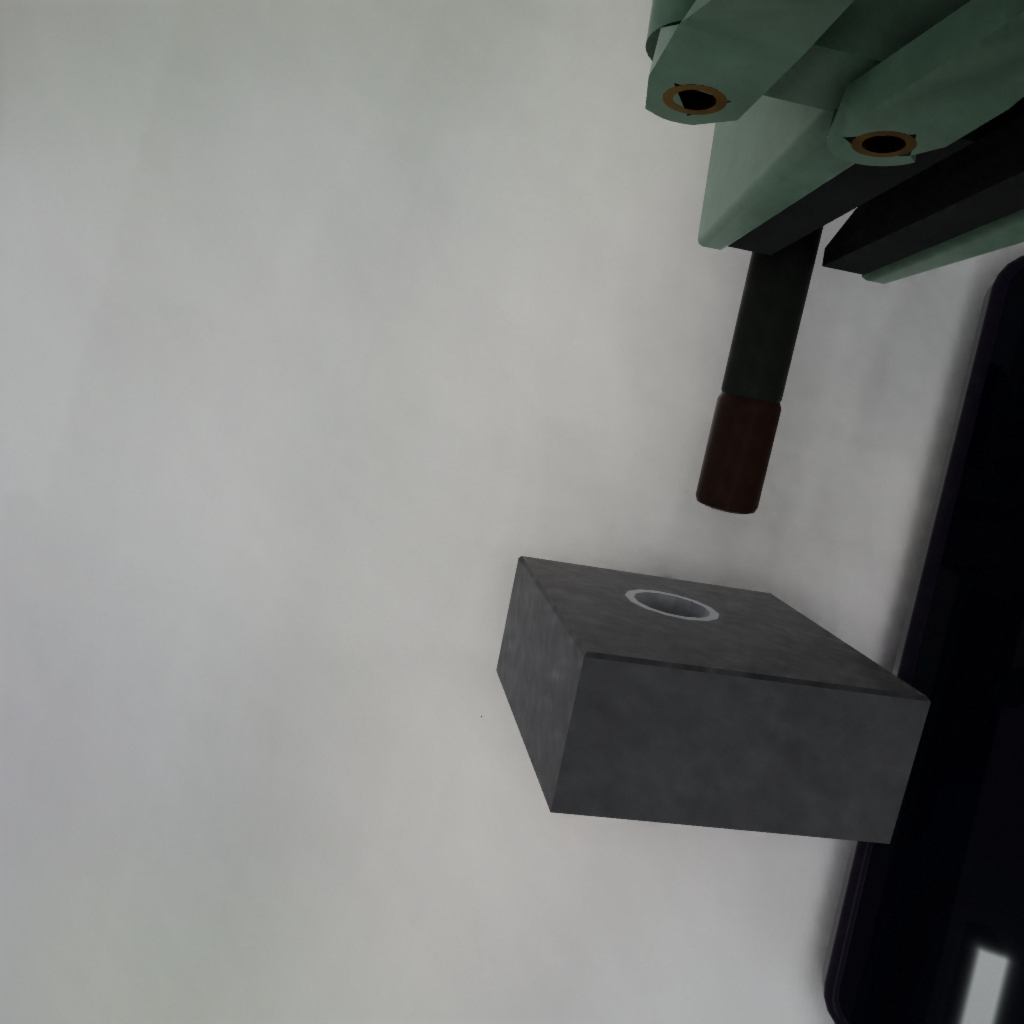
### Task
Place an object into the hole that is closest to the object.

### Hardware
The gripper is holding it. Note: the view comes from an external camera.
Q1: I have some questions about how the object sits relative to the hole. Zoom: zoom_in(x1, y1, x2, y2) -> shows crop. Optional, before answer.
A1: zoom_in(590, 340, 950, 700)
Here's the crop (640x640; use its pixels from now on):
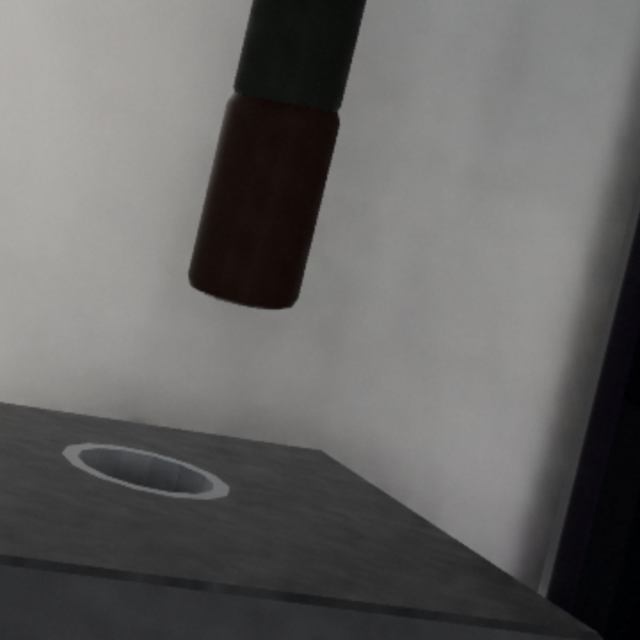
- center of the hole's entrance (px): [145, 470]
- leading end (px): [239, 299]
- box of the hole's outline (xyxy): [77, 448, 213, 493]
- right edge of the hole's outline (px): [214, 487]
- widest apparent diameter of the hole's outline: 139 px
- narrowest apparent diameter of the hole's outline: 31 px
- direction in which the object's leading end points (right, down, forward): [-0.18, 0.96, 0.19]
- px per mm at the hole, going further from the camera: 2.4
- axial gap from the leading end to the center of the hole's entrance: 17.3 mm
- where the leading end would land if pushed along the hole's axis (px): [200, 463]
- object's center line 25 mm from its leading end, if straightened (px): [298, 50]
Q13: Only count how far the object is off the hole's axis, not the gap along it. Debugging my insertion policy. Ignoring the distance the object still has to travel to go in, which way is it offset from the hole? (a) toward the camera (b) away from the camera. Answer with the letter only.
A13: b
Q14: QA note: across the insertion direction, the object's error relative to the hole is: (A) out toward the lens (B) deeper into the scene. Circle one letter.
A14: B
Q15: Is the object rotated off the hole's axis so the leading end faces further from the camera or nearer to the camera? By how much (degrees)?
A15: further, 1 degree
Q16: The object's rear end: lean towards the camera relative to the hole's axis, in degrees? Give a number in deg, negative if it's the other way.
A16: 1
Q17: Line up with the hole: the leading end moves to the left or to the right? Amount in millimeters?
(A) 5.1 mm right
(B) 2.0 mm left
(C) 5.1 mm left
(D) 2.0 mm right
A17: C
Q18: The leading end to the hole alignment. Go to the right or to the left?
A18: left
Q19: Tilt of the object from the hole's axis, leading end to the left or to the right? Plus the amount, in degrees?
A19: 0 degrees
